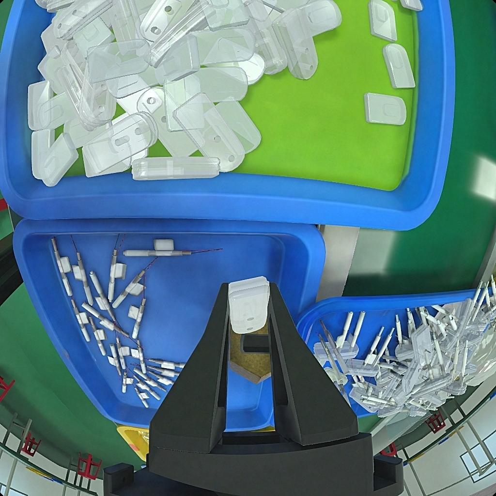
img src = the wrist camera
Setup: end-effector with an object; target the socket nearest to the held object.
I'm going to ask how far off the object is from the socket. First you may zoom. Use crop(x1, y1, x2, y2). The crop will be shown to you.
crop(200, 280, 300, 380)
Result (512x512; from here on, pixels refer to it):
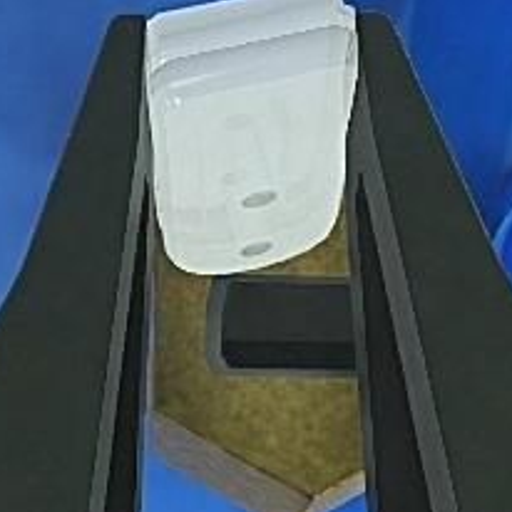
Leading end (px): (245, 236)
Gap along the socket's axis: 8.3 mm
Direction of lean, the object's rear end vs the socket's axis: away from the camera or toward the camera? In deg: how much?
0°
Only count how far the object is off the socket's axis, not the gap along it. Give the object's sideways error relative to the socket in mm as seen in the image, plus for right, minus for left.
-11.4 mm
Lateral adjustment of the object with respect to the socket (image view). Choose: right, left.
Right
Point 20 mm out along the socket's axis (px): (332, 274)
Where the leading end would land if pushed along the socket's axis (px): (240, 259)
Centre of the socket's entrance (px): (311, 326)
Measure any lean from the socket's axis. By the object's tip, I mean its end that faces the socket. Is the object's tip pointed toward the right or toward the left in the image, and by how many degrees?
Toward the right, 4°
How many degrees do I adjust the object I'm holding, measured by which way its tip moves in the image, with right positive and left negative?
-4°
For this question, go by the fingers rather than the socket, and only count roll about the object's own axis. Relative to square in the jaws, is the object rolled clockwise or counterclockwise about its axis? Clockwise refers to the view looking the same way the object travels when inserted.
Counterclockwise
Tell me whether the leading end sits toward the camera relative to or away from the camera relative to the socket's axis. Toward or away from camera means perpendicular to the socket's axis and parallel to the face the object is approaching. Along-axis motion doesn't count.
Away
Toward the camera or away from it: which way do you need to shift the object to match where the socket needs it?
Toward
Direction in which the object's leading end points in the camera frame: [-0.01, 0.67, 0.74]
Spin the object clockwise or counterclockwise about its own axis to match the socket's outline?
Clockwise
